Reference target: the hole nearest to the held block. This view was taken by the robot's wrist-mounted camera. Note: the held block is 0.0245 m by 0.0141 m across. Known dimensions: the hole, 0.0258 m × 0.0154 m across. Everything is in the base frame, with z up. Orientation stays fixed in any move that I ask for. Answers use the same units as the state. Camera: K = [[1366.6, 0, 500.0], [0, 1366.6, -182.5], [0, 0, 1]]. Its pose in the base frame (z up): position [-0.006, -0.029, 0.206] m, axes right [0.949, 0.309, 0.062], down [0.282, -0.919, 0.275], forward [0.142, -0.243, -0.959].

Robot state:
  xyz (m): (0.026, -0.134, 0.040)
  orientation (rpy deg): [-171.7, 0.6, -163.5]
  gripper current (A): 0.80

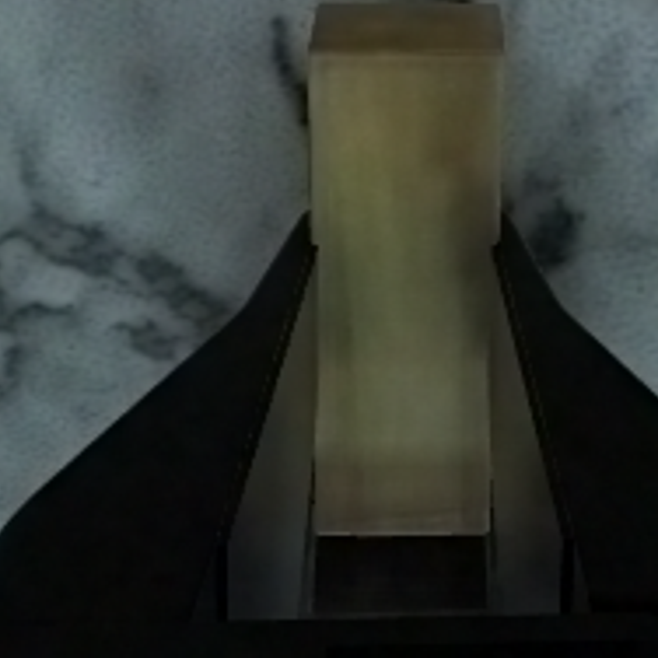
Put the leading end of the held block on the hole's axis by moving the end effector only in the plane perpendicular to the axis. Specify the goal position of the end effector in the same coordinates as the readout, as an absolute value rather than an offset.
(0.026, -0.136, 0.045)
